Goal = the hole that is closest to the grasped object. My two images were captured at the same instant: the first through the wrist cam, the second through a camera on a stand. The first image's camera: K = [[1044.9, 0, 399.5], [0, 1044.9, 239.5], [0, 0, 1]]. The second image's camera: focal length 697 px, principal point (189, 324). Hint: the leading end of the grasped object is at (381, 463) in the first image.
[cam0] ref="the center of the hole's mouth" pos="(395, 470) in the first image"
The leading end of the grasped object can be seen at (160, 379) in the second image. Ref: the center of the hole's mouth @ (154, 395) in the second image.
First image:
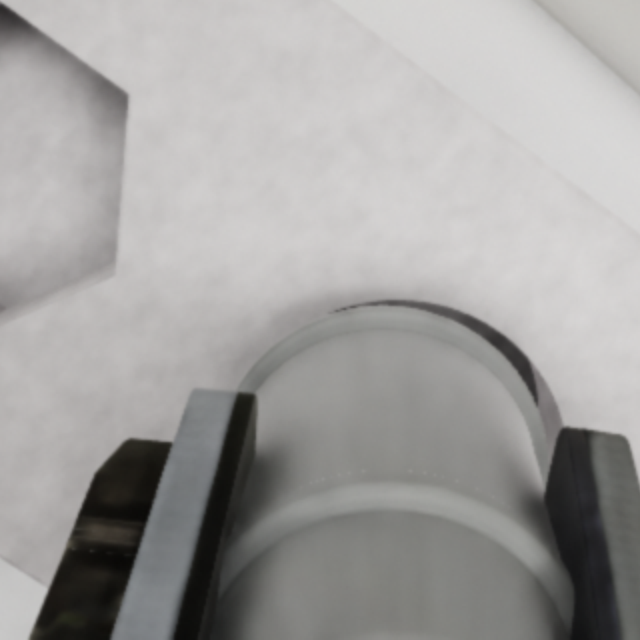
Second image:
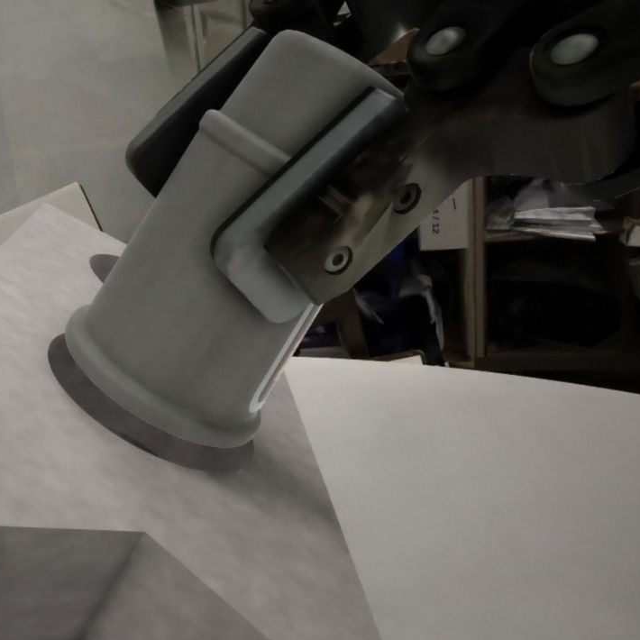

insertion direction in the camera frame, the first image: [-0.05, -0.16, 0.99]
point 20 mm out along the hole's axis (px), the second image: (199, 317)
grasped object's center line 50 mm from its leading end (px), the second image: (287, 165)
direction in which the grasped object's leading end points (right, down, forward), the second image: [-0.48, 0.82, 0.30]
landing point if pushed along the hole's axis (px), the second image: (148, 400)
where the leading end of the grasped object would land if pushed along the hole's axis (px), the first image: (380, 449)
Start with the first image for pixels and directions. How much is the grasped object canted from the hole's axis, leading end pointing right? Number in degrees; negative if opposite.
1
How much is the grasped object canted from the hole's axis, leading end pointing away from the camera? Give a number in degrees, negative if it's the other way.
0
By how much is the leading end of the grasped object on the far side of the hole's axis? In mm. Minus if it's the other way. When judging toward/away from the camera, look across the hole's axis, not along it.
-3.3
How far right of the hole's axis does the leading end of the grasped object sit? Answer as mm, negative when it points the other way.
-1.9
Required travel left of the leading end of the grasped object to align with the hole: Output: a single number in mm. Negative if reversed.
-1.9
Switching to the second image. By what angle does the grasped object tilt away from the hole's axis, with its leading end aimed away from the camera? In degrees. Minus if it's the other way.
1
